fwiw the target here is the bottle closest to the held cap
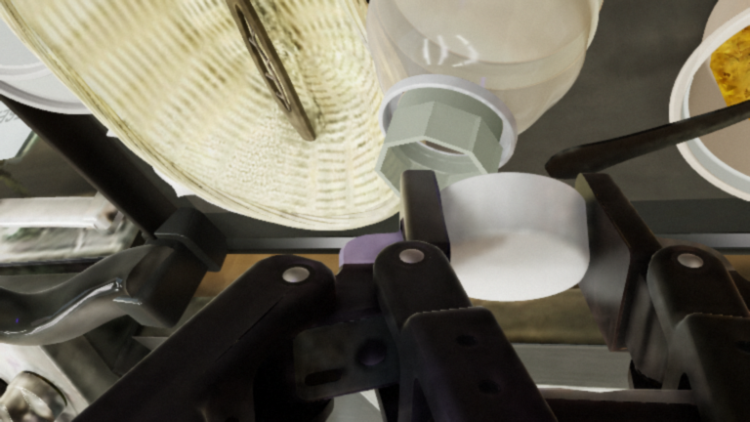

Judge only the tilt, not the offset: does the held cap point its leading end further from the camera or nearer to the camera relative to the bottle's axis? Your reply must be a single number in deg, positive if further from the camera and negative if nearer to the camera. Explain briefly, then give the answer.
Leading end at (505,213)
10 mm back along its center line: (506,254)
If it were straight, that would be at (497,251)
The difference has a component of 1.5 px further from the camera
At about 2.47 px/mm, that's 1.5 / 2.47 = 0.6 mm
Its tail end leans asin(0.6 / 10) = 3° that way, so its leading end points nearer to the camera
So: -3

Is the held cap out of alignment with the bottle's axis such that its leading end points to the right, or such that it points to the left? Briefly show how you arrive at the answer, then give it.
Leading end at (505,213)
10 mm back along its center line: (506,254)
If it were straight, that would be at (497,251)
The difference has a component of 9.5 px to the right
At about 4.82 px/mm, that's 9.5 / 4.82 = 2.0 mm
Its tail end leans asin(2.0 / 10) = 12° that way, so its leading end points to the left
So: Left

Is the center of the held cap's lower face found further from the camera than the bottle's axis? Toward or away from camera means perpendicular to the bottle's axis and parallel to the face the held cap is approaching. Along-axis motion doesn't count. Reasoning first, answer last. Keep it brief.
Leading end at (505,213), bottle at (433,176)
Gap along the axis ≈ 9.0 mm
Pushed straight on, it lands at (512,180)
Its miss has a component of 14.7 px nearer to the camera
Scale that way ≈ 2.59 px/mm
Offset = 14.7 / 2.59 = 5.7 mm
So: No

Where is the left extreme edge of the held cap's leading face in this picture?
(427,208)

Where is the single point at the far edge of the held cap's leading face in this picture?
(492,247)

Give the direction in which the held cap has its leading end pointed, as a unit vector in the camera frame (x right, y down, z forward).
[0.06, -0.87, 0.48]

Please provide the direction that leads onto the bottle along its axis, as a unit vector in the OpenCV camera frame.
[0.26, -0.81, 0.53]
